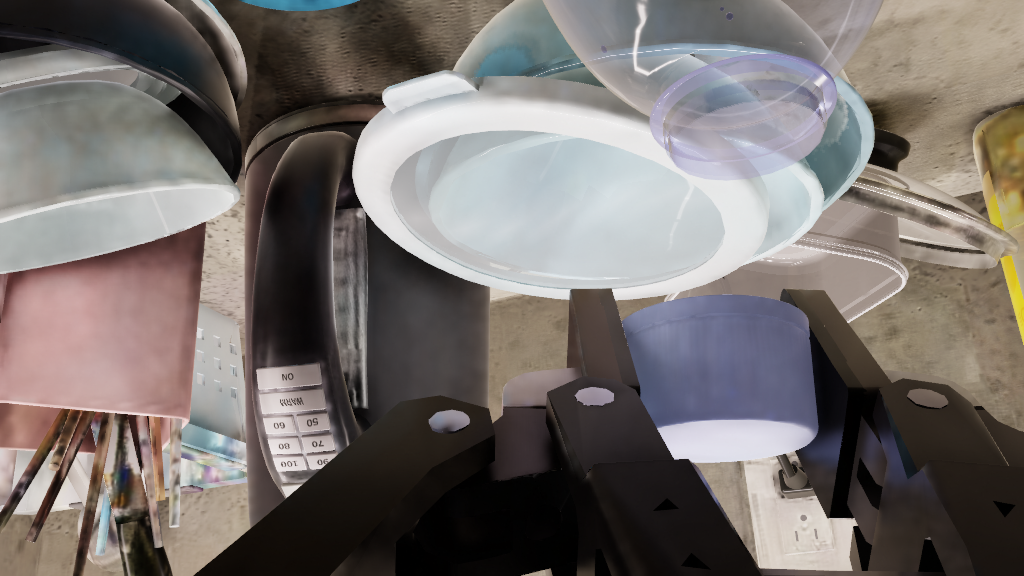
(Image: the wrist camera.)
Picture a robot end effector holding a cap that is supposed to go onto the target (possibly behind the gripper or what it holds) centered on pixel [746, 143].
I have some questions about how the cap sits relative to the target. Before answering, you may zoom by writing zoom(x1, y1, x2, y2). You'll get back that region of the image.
zoom(460, 0, 1010, 550)
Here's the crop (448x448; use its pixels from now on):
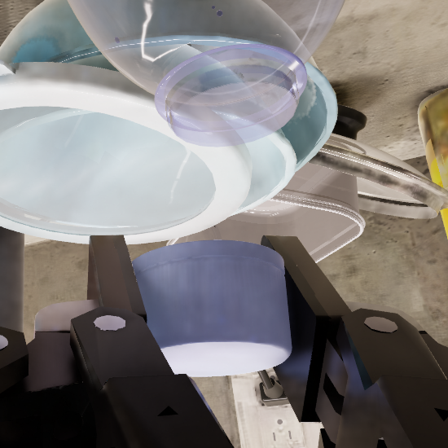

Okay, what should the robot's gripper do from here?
Swing the cap's rear end 3° right, pivoting on its leading end. Shift the cap 10.0 mm right and 4.4 mm towards the camera. Then slide it straight on.

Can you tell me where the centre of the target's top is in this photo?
(232,117)

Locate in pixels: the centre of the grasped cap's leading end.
(203,267)

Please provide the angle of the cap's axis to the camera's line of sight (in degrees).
71°

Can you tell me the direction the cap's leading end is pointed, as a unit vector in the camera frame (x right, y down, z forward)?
[0.00, -0.93, 0.38]

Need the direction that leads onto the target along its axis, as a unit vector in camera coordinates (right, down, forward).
[-0.05, -0.92, 0.39]

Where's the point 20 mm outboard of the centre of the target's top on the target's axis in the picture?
(247,206)

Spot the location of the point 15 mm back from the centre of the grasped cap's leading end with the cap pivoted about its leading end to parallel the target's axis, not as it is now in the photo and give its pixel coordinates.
(213,342)

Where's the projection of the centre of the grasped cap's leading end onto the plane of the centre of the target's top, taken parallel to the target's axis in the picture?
(185,135)
